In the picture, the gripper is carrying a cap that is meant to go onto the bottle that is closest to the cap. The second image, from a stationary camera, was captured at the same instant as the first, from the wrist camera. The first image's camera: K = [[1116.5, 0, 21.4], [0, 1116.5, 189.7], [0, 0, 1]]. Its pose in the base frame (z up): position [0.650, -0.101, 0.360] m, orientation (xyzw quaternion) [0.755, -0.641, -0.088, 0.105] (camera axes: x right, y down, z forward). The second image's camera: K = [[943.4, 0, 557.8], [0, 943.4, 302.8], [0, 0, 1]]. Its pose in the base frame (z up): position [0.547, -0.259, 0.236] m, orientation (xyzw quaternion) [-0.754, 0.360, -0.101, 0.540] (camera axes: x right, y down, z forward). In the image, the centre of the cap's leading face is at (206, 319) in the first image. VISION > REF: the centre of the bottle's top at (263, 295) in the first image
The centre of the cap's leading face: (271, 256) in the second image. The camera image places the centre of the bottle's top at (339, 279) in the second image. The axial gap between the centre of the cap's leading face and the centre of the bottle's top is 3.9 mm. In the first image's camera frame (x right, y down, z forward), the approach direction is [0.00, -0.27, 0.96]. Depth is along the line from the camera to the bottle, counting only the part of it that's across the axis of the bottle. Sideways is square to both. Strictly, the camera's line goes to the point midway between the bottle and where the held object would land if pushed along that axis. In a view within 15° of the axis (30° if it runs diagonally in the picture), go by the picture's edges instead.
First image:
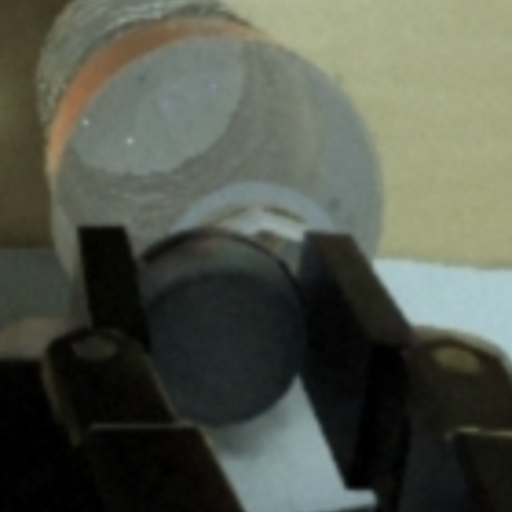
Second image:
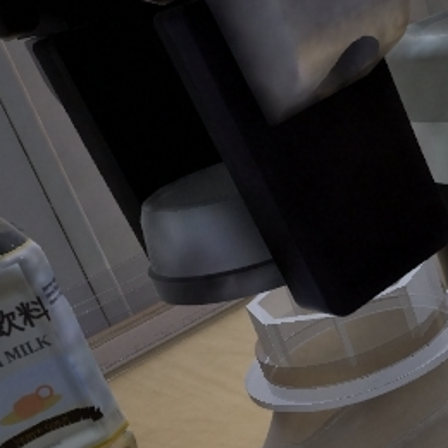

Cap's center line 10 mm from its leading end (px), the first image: (217, 345)
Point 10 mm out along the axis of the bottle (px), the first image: (278, 319)
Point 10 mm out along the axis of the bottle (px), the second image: (312, 208)
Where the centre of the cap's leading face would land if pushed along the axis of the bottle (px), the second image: (281, 282)
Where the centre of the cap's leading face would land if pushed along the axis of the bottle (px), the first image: (202, 310)
